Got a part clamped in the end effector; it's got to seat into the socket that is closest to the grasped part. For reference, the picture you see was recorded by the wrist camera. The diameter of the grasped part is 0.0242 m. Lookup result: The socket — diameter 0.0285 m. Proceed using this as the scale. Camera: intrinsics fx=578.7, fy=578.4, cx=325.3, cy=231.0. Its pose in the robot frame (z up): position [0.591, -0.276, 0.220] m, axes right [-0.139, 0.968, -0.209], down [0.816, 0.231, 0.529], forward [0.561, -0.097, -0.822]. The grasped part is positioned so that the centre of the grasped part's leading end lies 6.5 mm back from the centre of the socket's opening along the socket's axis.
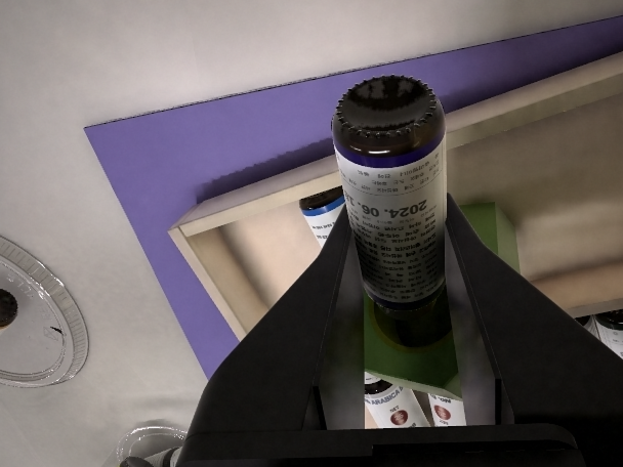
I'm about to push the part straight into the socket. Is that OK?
Not yet. Swing the part's rear end 18° left and 15° down in the image, pivoting on its leading end. Then slide it straight in.
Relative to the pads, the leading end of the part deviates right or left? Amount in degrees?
0°
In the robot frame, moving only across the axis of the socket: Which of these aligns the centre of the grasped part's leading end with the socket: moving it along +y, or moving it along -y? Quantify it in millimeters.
0.9 mm +y
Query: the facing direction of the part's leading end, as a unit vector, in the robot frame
[0.92, 0.23, -0.31]
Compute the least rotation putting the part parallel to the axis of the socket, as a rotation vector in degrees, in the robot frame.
[1, 17, 16]
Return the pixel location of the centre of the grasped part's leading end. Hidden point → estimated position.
(405, 293)
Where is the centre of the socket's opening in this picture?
(416, 300)
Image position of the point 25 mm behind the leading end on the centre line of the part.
(400, 241)
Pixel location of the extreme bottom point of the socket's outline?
(419, 347)
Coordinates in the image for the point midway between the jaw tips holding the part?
(402, 216)
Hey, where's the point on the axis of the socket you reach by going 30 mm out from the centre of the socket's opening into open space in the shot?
(377, 268)
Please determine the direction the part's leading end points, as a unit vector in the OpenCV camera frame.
[0.16, 0.64, 0.75]
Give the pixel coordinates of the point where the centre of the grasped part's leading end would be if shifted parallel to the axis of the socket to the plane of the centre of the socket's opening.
(413, 300)
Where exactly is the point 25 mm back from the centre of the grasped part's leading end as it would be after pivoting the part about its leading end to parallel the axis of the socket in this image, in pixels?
(371, 265)
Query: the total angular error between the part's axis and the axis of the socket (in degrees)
23
